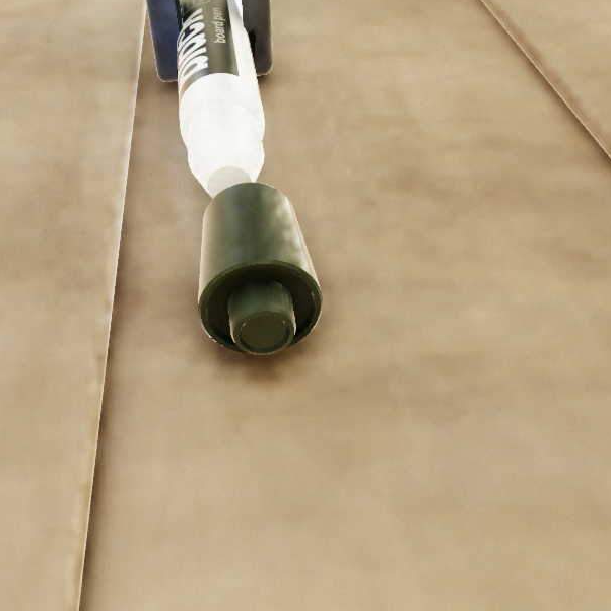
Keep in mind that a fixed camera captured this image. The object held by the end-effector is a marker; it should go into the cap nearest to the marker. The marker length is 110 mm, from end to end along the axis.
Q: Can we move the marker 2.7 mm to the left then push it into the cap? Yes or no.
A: No. That move goes the wrong way. Shift the marker 2.7 mm to the right. Then push it straight in.
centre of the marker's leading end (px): (229, 185)
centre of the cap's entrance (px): (249, 220)
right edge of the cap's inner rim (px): (292, 215)
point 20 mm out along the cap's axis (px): (240, 158)
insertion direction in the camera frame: [0.10, 0.62, -0.77]
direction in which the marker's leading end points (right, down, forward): [0.11, 0.62, -0.78]
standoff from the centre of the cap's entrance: 11.5 mm
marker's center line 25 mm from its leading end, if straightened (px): (222, 119)
